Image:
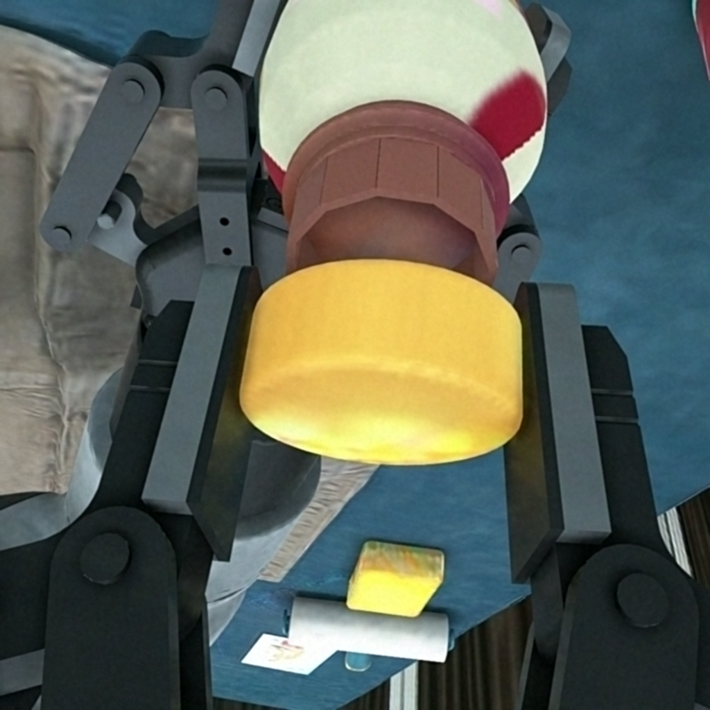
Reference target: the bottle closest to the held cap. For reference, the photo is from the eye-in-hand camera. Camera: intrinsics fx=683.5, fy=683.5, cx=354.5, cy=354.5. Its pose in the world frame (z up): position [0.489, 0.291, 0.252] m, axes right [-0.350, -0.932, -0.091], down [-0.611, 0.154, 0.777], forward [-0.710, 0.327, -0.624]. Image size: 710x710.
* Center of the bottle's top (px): [388, 276]
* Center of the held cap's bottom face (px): [388, 321]
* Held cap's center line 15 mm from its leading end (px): [382, 417]
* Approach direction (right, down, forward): [0.09, -0.78, 0.62]
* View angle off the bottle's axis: 45°
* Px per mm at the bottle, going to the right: 6.4
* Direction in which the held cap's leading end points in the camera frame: [0.08, -0.91, 0.42]
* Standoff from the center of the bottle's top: 10 mm
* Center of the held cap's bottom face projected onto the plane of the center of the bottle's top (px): [392, 275]
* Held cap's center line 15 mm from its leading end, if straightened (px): [381, 405]

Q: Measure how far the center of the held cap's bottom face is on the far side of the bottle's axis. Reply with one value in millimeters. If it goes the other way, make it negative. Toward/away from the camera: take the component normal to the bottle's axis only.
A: 0

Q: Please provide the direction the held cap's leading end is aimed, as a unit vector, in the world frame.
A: [0.23, -0.08, -0.97]

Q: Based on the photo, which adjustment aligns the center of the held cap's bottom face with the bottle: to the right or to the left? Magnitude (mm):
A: Left, 1 mm

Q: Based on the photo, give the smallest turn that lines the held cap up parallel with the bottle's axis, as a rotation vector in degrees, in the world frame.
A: [4, 13, 0]

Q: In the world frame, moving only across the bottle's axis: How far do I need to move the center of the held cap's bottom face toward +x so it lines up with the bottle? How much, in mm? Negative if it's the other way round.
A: 0

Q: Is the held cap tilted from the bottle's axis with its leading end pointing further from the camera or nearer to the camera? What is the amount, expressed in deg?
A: Nearer, 14°

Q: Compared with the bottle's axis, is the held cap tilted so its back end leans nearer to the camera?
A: No
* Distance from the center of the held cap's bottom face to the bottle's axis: 1 mm
